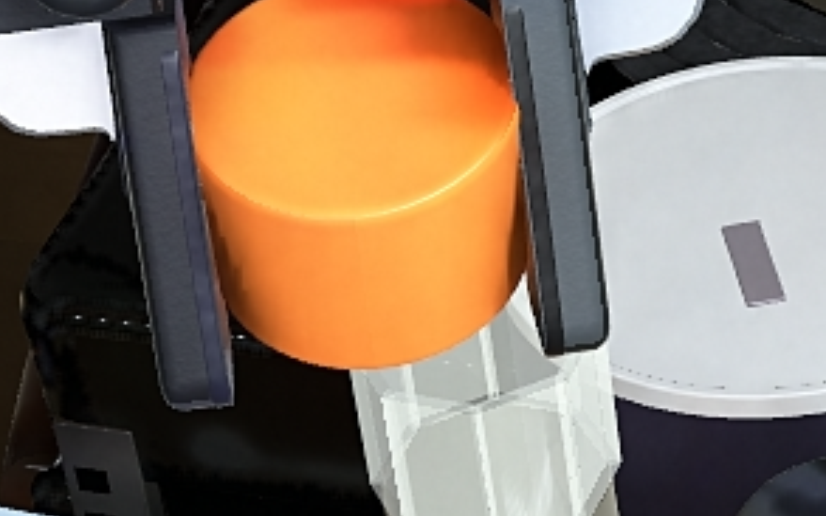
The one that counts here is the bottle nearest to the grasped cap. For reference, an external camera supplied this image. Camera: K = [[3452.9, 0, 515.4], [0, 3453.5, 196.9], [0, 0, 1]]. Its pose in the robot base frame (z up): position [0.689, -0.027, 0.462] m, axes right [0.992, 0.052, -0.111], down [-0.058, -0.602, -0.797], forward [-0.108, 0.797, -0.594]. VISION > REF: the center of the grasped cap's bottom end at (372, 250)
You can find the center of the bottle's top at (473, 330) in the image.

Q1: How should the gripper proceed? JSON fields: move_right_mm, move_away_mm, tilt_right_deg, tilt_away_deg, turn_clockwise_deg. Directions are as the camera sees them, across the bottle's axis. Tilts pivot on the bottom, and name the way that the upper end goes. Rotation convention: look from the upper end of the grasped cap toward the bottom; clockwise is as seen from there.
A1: {"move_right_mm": 8.5, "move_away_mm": 1.8, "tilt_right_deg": -2, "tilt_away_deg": 12, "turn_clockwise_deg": 0}

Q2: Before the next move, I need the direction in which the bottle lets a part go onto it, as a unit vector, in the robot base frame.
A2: [0.00, 0.00, -1.00]

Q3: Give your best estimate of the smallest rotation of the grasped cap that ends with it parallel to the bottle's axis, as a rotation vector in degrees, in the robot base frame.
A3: [-11, -4, 0]

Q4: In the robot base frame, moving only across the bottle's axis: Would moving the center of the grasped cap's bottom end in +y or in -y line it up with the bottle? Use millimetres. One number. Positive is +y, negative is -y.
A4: 3.3

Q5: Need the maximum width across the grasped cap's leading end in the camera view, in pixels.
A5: 318

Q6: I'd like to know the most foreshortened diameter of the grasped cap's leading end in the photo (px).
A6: 239

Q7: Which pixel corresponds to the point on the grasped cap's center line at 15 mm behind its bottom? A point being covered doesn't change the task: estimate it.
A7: (358, 145)

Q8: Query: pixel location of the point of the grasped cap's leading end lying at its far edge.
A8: (355, 135)

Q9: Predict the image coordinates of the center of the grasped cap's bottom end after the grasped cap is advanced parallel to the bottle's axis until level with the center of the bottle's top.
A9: (390, 355)

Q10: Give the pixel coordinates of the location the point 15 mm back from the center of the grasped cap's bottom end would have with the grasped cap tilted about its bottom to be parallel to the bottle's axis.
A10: (350, 124)

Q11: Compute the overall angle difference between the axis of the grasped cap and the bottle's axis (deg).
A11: 12
